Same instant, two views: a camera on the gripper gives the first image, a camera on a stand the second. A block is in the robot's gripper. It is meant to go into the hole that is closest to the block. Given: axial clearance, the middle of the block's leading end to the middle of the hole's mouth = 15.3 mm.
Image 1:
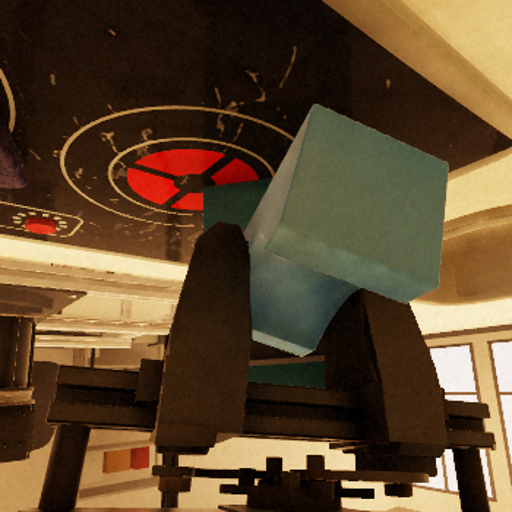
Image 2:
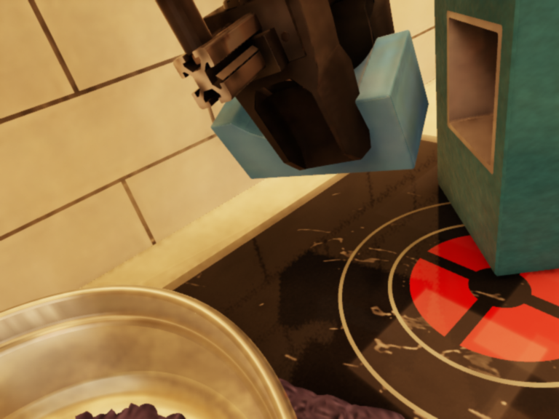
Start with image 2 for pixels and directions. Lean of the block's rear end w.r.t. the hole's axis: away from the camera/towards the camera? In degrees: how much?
Away, 27°

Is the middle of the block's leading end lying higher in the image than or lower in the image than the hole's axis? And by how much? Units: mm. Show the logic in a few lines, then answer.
Leading end at (412, 100), hole at (468, 87)
Gap along the axis ≈ 15.3 mm
Pushed straight in, it lands at (468, 88)
Its miss has a component of 1.3 px down in the image
Scale that way ≈ 3.66 px/mm
Offset = 1.3 / 3.66 = 0.4 mm
Final answer: Lower, 0.4 mm

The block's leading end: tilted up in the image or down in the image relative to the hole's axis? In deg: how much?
Down, 2°

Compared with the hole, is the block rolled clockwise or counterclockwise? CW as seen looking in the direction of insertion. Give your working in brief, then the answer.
Across its leading end, its midline runs from (400, 59) to (422, 135)
Matched to the hole, that would run from (404, 51) to (419, 143)
So it's rolled about 19° clockwise
Final answer: Clockwise

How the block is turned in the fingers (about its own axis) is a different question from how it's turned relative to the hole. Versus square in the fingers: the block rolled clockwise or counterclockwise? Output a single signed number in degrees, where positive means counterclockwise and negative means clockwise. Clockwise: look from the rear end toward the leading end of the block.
-12

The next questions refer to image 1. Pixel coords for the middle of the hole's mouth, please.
(275, 309)

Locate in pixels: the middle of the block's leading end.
(268, 299)

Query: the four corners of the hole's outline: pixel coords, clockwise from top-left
(224, 267), (322, 257), (331, 354), (228, 362)

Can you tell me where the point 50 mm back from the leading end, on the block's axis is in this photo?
(343, 222)

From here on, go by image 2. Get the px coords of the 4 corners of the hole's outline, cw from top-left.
(448, 17), (498, 32), (490, 166), (449, 122)

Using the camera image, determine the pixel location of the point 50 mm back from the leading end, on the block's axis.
(271, 123)

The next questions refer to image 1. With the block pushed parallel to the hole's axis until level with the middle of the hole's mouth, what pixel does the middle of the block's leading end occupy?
(275, 308)

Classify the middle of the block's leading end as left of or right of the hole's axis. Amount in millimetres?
Left, 0.2 mm

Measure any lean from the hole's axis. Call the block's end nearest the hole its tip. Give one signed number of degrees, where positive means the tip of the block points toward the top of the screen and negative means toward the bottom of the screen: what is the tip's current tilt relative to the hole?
-8
